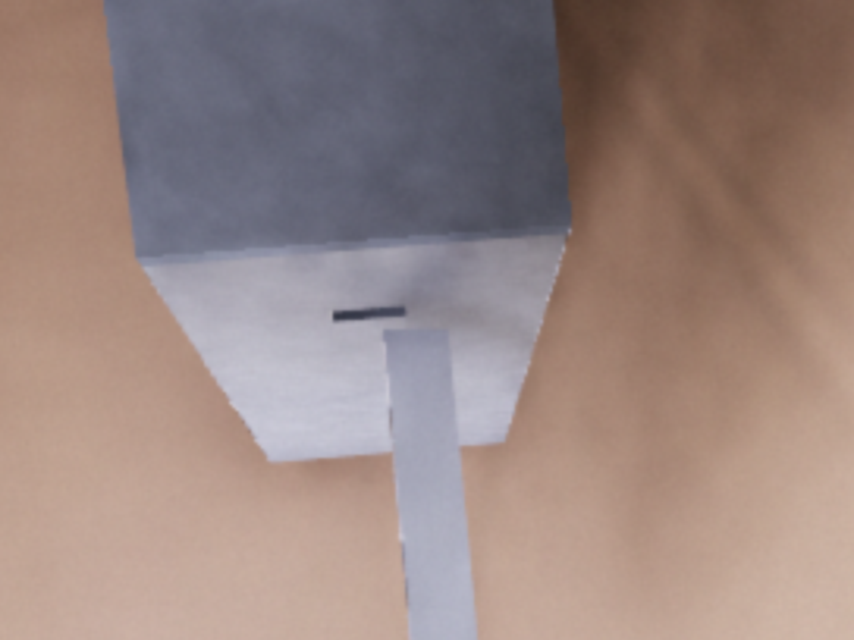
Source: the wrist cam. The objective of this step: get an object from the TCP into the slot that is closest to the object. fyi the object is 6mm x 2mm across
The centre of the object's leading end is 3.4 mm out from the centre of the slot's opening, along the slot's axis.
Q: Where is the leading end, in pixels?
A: [414, 333]
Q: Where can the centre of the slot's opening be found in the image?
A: [369, 314]
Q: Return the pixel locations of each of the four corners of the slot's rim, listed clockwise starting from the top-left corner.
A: [330, 311], [406, 305], [406, 316], [332, 322]
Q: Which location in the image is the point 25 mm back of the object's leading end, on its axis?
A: [439, 598]
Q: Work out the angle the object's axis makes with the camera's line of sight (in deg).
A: 64.7 deg
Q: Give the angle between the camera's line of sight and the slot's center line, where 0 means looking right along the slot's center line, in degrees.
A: 73.3 deg
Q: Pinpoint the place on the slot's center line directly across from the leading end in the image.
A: [372, 350]
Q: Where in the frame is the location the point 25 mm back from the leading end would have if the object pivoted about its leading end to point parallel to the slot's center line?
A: [442, 605]
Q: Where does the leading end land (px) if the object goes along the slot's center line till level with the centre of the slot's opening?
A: [411, 296]
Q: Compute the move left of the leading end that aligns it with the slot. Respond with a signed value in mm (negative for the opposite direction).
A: 4.1
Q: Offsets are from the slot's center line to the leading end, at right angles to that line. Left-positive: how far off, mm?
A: -4.1 mm
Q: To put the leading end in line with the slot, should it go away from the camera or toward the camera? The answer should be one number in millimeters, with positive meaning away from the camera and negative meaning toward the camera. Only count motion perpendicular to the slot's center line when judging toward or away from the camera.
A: 4.3
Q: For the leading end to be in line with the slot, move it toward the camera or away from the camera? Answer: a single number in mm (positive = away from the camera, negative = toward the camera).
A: 4.3
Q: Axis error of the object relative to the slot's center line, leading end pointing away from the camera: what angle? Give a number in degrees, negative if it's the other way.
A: 9.6
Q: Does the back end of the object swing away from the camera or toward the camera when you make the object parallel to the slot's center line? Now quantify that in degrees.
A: Away, 9.6 deg
